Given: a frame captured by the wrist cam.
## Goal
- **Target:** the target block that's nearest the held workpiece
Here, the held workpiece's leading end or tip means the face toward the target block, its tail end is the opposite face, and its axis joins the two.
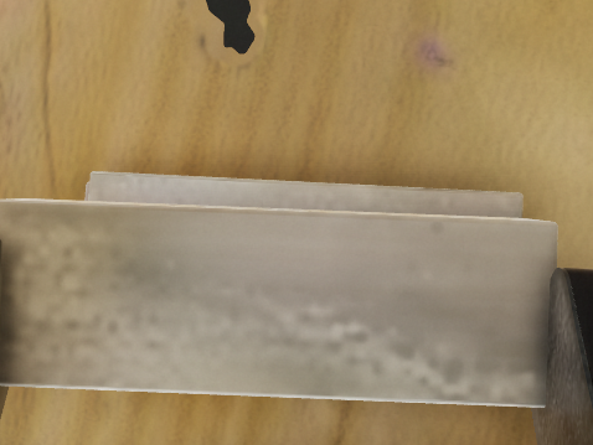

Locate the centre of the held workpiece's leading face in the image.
(270, 291)
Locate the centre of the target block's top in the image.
(290, 253)
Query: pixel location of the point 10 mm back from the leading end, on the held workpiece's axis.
(271, 299)
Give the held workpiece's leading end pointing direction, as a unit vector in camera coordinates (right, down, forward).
[0.00, 0.05, 1.00]
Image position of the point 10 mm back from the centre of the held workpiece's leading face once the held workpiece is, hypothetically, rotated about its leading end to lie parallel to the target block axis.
(256, 295)
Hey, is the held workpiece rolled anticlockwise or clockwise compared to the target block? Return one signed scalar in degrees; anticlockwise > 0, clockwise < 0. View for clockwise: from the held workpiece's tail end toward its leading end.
1
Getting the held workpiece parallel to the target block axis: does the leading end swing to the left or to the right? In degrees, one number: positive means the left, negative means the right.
-12
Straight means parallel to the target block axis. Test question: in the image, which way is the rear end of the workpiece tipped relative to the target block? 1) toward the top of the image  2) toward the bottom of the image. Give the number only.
2
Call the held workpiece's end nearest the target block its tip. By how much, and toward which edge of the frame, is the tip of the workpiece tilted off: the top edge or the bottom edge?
3° toward the top edge
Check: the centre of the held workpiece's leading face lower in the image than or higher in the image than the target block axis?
Lower
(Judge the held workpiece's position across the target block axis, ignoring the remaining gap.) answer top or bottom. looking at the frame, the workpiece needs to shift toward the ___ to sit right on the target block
top
